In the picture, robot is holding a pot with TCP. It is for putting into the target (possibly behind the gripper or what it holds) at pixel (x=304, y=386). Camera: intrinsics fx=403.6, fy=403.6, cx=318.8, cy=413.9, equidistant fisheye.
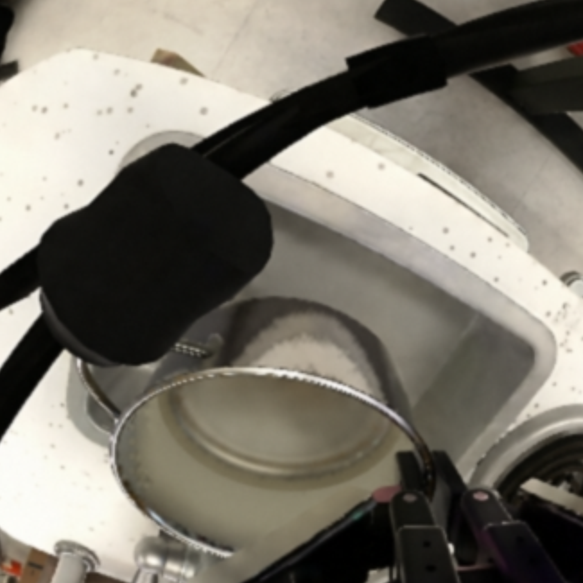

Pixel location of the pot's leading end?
[282, 395]

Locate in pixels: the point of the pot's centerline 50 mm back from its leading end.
[271, 476]

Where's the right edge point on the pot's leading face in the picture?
[387, 401]

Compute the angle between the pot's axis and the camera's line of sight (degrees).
42 deg

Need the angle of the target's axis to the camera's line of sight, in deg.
32 deg

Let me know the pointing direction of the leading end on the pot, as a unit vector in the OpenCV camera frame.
[0.03, -0.69, 0.72]

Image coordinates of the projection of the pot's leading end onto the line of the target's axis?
[305, 399]

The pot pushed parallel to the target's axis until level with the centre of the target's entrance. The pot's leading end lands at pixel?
[283, 382]

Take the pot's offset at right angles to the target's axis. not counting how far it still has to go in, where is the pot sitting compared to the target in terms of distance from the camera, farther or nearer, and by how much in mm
nearer, 2.3 mm

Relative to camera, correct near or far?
Far

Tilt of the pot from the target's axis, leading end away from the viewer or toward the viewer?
Toward

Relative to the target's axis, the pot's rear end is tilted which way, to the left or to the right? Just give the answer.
Left

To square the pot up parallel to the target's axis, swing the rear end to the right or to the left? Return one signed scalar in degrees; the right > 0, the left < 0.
+4
